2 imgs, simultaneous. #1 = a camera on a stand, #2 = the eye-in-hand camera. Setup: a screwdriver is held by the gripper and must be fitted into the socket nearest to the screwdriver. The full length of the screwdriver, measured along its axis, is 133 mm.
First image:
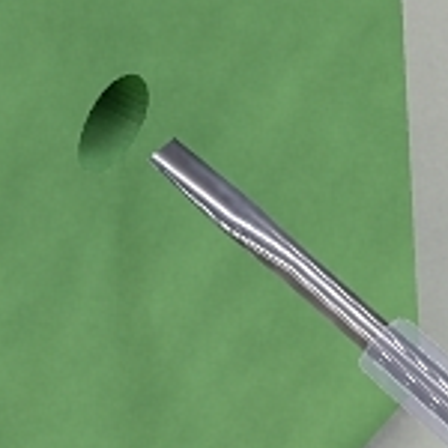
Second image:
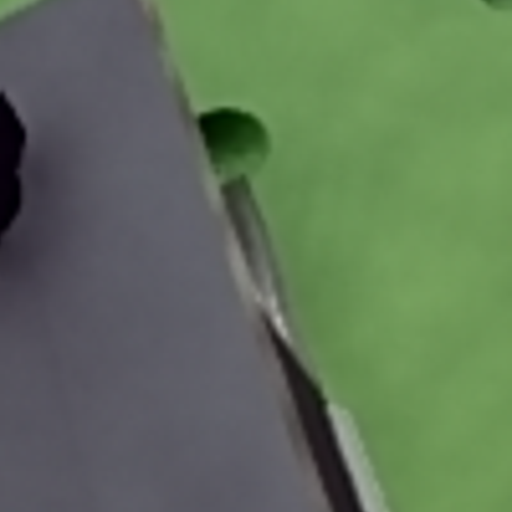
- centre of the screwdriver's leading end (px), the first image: (161, 148)
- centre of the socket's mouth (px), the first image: (113, 125)
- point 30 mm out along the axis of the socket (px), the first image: (434, 273)
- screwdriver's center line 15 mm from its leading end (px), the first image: (305, 274)
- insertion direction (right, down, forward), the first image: [-0.81, -0.39, 0.43]
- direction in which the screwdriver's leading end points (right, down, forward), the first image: [-0.74, -0.65, 0.17]
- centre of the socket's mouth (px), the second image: (219, 154)
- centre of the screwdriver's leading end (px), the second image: (227, 183)
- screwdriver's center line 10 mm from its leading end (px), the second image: (262, 283)
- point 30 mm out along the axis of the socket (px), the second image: (293, 366)
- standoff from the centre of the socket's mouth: 4.8 mm
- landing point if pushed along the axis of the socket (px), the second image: (217, 155)
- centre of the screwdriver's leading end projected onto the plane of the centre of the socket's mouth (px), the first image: (112, 126)

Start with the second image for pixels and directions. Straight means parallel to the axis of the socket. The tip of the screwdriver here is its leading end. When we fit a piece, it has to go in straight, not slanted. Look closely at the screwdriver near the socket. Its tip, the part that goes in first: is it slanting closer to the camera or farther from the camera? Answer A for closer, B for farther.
A

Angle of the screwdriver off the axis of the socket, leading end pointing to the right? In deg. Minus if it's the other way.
0

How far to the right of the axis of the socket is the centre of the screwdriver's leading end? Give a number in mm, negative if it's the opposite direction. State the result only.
-0.1

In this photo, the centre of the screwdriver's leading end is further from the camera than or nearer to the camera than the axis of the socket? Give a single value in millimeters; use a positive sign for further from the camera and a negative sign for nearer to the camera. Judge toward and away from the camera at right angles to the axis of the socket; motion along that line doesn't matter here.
0.0

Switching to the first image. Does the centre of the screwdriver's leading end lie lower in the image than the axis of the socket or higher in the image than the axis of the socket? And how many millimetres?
0.1 mm lower

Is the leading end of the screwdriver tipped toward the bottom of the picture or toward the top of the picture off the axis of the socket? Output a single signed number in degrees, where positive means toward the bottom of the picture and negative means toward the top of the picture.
-16

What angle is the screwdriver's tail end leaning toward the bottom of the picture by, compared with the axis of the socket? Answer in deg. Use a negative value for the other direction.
+16
